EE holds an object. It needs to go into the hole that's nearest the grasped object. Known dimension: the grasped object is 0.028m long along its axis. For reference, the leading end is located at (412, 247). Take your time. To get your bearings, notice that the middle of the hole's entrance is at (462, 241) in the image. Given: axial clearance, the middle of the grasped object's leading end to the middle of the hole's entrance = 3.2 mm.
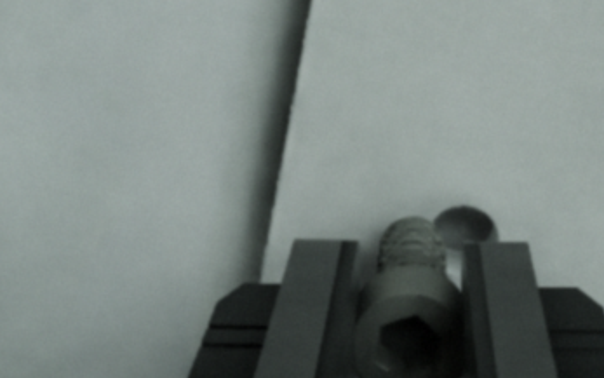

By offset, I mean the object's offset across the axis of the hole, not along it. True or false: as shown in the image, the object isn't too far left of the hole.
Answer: False
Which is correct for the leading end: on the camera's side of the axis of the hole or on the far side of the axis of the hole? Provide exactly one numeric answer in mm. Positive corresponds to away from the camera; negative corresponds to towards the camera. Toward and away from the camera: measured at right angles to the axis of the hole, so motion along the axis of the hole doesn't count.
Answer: -0.6
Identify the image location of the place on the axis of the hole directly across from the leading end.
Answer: (463, 249)
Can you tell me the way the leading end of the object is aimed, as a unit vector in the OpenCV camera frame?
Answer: [0.02, -0.28, 0.96]
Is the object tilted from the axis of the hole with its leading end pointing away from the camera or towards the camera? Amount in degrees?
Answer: towards, 3 degrees
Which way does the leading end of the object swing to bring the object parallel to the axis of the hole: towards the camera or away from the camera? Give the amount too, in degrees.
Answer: away, 3 degrees
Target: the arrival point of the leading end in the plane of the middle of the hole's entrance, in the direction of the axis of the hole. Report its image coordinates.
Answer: (412, 239)
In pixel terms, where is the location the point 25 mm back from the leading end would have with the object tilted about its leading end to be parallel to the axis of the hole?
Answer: (412, 325)
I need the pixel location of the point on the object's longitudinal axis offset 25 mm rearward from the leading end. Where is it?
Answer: (409, 337)
